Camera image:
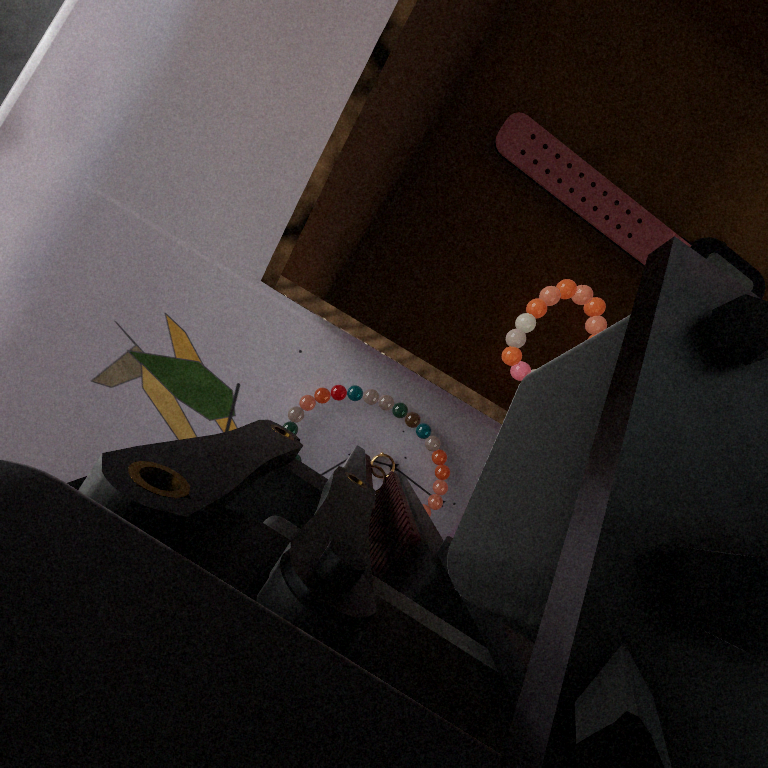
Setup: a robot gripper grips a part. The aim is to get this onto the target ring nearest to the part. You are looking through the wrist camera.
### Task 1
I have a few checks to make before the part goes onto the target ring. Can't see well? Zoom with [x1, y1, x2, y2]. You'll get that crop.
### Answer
[320, 430, 420, 530]
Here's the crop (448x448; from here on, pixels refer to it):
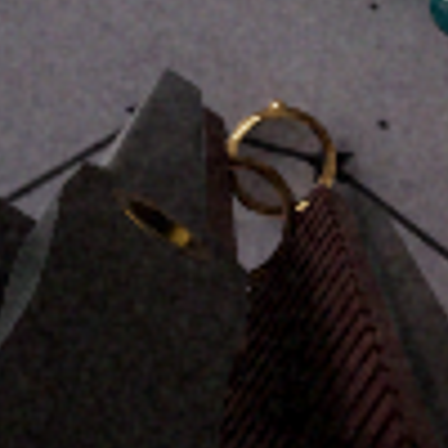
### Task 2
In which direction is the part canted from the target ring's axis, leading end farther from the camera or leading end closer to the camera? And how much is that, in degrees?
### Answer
Hard to tell from this view: probably between 16° closer and 13° farther. I'd look again from closer, or from another side.
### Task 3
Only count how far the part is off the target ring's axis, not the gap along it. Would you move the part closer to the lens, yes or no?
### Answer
No
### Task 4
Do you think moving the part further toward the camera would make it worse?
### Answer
Yes
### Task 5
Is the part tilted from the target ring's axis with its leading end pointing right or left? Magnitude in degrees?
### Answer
Hard to tell from this view: probably between 15° left and 15° right. I'd look again from closer, or from another side.
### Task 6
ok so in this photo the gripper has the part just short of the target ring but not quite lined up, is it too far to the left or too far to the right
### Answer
too far to the left
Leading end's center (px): [235, 219]
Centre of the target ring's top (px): [280, 161]
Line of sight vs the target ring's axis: 18°
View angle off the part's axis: 13°
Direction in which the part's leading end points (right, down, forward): [-0.08, 0.04, 1.00]
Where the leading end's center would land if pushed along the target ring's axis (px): [223, 141]
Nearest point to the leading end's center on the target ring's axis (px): [300, 241]
